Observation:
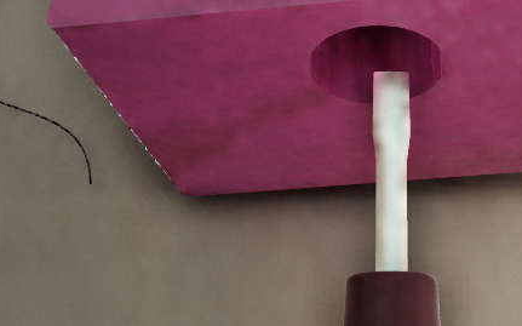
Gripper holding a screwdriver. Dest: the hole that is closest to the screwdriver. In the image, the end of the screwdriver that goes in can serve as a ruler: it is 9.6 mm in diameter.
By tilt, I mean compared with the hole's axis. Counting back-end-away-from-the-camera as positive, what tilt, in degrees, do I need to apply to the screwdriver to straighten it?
-12 degrees
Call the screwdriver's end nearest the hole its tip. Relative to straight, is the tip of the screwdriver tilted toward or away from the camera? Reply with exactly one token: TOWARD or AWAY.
TOWARD
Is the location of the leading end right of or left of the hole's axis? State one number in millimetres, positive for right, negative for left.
1.5
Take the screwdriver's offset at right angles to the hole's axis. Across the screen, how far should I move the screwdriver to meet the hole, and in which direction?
1.5 mm to the left
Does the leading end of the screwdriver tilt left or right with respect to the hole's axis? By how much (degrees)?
1 deg right
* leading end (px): (391, 72)
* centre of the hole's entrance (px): (376, 67)
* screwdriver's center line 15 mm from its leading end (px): (391, 208)
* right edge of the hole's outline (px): (445, 65)
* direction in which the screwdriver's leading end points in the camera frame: [-0.01, -0.96, 0.29]
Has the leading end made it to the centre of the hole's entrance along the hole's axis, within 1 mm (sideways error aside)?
yes
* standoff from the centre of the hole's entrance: 0.5 mm
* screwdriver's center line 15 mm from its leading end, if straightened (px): (394, 197)
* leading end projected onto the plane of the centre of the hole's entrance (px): (391, 68)
